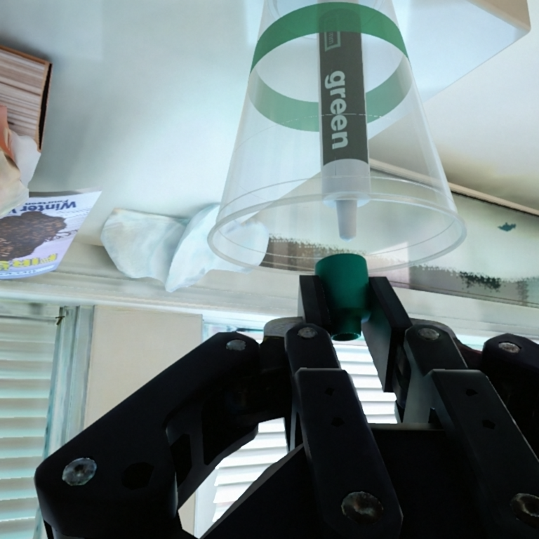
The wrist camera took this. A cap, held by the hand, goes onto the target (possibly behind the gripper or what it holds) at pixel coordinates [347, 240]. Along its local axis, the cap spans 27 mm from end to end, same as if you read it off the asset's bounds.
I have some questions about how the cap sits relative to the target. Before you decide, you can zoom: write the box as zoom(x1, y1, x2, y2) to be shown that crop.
zoom(260, 220, 390, 350)
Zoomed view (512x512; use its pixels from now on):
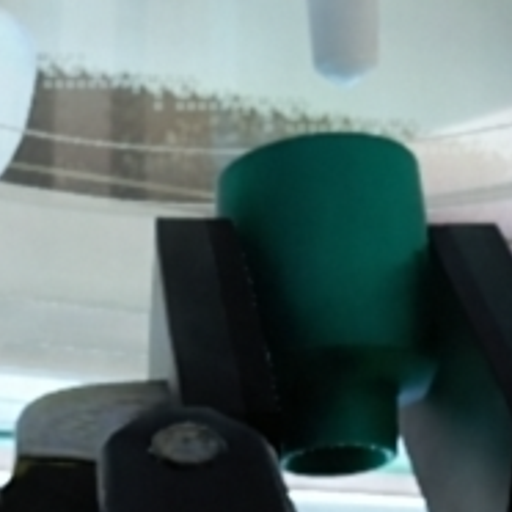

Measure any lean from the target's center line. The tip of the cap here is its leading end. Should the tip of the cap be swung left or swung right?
It should be swung right.

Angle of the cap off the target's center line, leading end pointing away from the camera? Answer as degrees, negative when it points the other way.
+12

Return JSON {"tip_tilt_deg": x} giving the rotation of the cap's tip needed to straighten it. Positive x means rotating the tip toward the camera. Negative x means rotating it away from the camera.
{"tip_tilt_deg": 12}
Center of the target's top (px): (346, 82)
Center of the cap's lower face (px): (315, 171)
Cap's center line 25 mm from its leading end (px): (333, 436)
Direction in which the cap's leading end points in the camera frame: [0.00, -0.90, 0.44]
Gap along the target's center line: 8 mm
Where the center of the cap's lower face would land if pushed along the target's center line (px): (312, 83)
